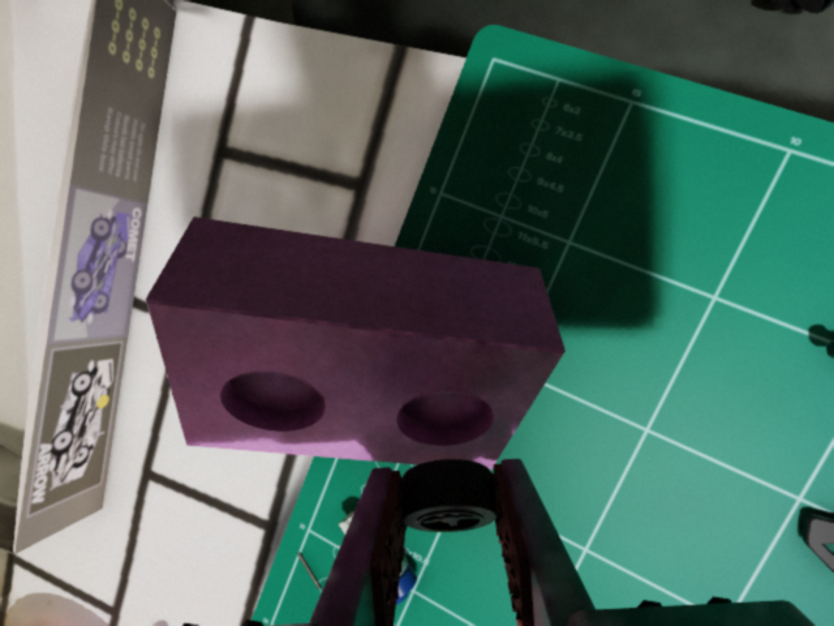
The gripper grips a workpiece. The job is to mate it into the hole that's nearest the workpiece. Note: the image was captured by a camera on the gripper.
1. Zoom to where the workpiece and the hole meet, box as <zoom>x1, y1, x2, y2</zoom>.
<zoom>330, 380, 550, 600</zoom>
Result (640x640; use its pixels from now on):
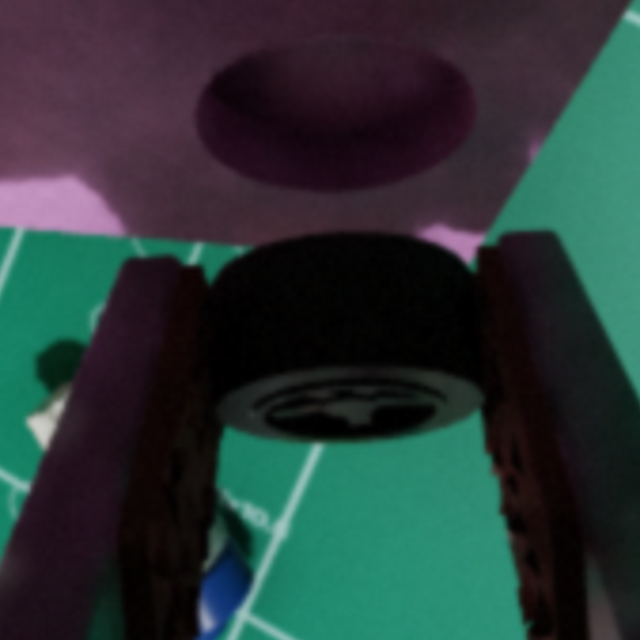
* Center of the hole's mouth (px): [335, 118]
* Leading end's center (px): [340, 280]
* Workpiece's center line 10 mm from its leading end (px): [348, 395]
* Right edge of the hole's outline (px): [477, 111]
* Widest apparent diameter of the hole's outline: 282 px
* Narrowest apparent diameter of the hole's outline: 156 px
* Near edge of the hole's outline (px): [330, 34]
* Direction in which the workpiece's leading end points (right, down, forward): [-0.03, -0.78, 0.63]
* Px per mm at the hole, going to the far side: 5.9
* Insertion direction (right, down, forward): [-0.01, -0.70, 0.71]
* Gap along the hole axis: 12.6 mm
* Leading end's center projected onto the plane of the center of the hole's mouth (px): [333, 158]

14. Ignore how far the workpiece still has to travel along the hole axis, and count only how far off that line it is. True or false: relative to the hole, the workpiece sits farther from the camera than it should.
True

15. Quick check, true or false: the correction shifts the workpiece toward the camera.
True

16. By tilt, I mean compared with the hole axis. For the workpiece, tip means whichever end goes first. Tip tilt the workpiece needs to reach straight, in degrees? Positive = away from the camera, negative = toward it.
+7°

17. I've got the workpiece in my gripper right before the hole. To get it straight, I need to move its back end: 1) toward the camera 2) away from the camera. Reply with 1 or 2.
1
